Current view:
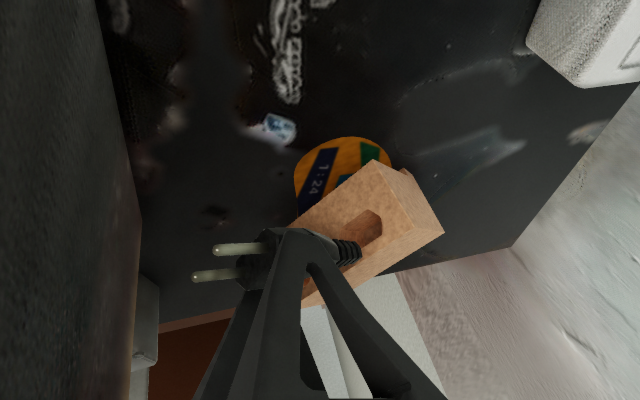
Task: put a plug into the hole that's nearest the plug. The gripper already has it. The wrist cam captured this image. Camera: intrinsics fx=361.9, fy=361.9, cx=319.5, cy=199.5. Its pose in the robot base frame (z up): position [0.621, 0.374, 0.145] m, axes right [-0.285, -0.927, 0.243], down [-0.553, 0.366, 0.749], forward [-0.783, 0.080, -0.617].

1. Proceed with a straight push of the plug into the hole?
Not yet. Tilt the plug's rear end 4° up in the image and 12° toward the camera, pivoting on its leading end. Move the plug 11 mm up in the image and 2 mm toward the camera. Then push it straight in.

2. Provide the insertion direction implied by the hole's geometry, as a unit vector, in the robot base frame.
[-0.87, -0.41, -0.28]

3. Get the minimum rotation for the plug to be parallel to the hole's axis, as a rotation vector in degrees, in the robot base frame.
[5, -2, -12]

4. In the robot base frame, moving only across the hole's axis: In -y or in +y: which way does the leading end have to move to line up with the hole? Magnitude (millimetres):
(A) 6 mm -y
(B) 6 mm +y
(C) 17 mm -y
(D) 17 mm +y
A
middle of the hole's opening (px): [360, 231]
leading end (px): [354, 252]
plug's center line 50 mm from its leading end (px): [272, 258]
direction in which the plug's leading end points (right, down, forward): [0.72, 0.05, 0.69]
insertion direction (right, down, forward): [0.56, 0.12, 0.82]
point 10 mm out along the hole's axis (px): [350, 230]
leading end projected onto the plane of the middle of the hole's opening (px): [355, 252]
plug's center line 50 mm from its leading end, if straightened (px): [292, 252]
